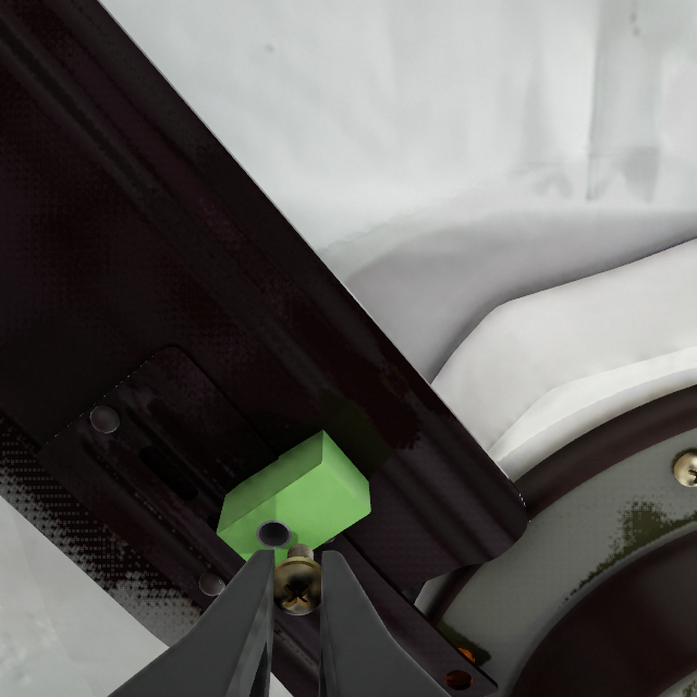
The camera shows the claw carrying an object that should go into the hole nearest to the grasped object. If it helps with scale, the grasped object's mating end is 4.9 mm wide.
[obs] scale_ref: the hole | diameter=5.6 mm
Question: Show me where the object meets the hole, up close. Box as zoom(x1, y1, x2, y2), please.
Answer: zoom(220, 490, 370, 640)
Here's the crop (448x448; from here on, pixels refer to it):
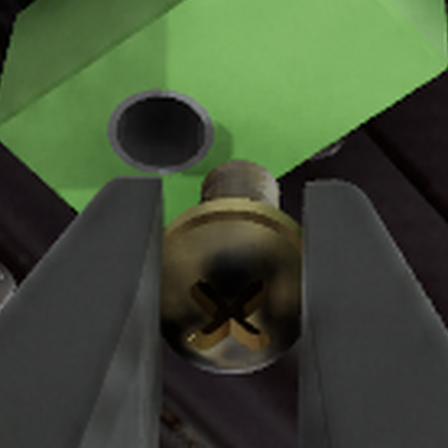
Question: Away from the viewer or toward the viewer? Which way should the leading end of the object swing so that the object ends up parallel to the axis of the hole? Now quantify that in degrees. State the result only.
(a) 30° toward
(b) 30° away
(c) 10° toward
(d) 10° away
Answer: c
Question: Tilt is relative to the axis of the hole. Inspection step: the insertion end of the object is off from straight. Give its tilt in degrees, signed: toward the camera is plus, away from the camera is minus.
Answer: -10°
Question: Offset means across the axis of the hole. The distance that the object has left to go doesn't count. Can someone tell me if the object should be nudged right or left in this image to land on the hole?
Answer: It should be nudged left.
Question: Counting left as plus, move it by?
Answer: 5.4 mm
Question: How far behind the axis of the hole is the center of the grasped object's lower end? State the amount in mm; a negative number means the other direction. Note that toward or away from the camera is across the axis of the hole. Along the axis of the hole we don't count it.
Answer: +1.7
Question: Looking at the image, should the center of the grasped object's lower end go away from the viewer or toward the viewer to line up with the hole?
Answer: Toward
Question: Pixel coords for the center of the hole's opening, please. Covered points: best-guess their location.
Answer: (160, 132)
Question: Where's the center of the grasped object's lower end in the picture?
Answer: (240, 190)
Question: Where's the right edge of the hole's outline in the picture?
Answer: (206, 135)
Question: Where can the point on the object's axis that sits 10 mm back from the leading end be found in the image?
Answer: (232, 285)
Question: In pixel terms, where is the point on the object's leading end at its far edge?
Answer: (236, 226)
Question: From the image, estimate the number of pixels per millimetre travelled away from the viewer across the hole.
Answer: 12.6
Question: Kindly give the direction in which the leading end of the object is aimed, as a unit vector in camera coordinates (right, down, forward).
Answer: [-0.02, -0.25, 0.97]
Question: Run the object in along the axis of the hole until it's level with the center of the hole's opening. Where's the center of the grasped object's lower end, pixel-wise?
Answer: (242, 159)
